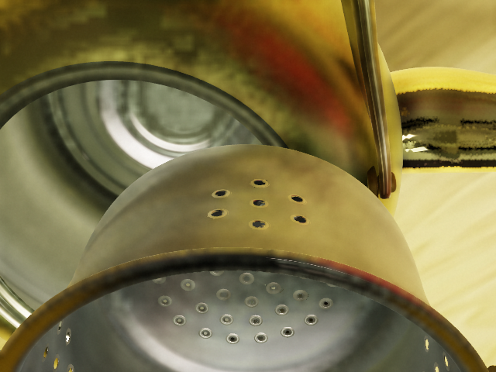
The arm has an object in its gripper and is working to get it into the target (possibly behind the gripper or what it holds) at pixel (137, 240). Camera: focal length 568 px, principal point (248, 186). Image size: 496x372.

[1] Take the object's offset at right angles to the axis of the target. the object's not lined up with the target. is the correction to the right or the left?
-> to the left
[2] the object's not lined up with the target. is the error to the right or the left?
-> to the right
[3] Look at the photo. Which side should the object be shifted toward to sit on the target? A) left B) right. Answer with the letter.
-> A
